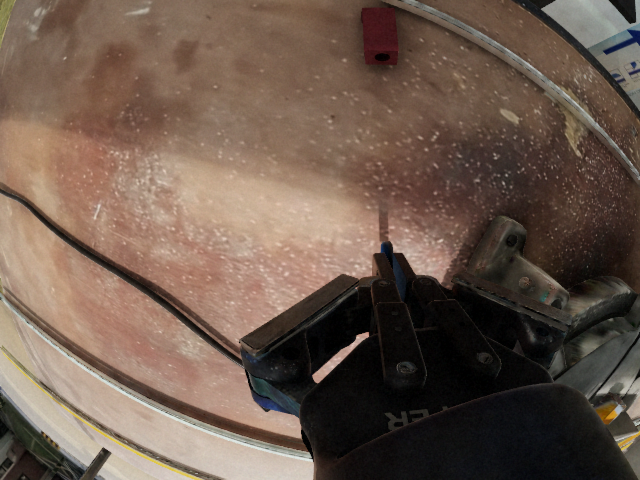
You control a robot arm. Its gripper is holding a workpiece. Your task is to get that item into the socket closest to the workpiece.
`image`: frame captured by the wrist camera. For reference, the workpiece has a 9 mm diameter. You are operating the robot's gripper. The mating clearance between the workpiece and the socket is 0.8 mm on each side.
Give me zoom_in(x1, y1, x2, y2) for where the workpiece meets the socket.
zoom_in(290, 40, 560, 310)
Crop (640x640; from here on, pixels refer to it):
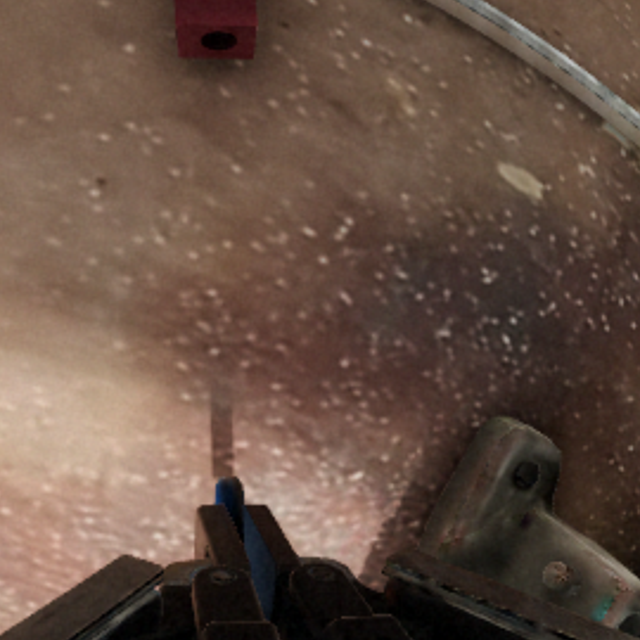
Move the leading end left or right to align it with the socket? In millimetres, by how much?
2.1 mm left
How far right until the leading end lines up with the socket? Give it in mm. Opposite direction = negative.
-2.1
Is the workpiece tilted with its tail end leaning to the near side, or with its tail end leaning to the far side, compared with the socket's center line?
Near side
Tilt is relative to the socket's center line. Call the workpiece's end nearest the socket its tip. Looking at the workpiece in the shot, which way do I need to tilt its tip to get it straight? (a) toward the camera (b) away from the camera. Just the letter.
a
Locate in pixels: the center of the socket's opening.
(218, 41)
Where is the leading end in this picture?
(228, 477)
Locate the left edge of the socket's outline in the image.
(200, 41)
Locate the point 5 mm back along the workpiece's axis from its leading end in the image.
(229, 496)
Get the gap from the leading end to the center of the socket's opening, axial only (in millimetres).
124.9
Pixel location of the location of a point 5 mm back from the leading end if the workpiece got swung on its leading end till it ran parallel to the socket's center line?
(227, 496)
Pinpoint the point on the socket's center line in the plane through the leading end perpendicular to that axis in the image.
(220, 477)
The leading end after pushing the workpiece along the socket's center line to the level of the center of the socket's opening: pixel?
(226, 40)
